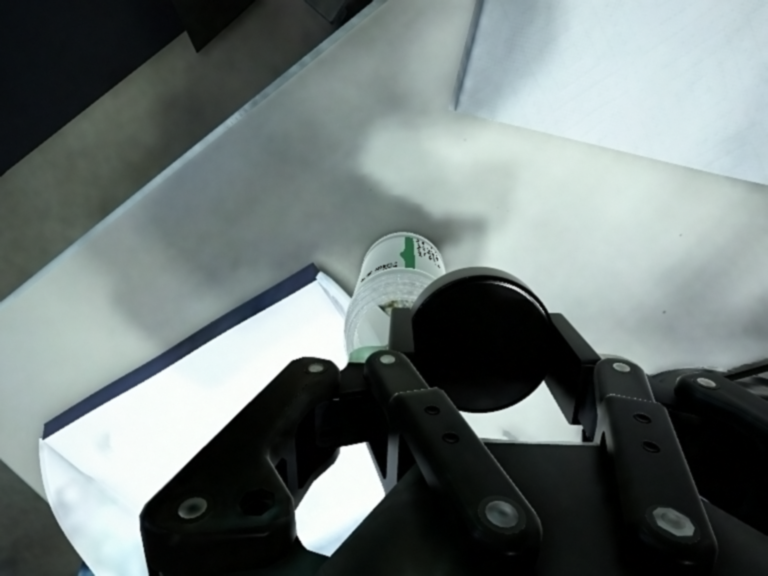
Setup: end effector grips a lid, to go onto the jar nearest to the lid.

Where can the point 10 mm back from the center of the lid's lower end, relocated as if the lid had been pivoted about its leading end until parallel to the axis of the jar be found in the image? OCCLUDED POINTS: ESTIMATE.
(479, 346)

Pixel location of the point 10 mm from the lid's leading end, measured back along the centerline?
(479, 344)

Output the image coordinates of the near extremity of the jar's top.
(392, 293)

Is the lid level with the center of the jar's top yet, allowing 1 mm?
no

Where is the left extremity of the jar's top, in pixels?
(346, 353)

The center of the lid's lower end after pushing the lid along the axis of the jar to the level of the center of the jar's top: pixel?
(472, 326)

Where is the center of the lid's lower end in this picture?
(475, 333)

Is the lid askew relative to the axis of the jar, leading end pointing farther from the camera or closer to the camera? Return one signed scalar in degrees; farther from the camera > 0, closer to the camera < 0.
3

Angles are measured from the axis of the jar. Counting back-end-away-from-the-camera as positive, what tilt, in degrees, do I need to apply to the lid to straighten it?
3 degrees

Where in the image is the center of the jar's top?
(401, 346)

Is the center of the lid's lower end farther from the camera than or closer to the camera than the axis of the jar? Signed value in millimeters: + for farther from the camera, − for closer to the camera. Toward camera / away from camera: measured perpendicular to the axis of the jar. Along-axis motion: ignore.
-4

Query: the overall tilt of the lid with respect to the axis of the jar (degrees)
3°
